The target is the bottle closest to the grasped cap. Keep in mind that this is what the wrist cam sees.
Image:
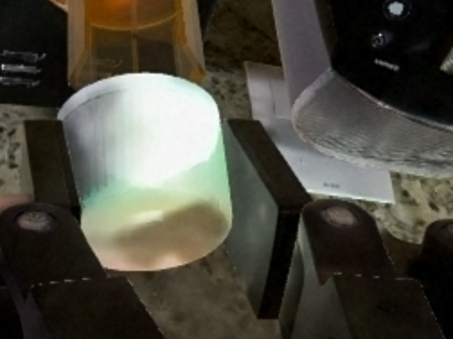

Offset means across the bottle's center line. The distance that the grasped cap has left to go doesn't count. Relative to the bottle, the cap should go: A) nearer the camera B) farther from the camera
A
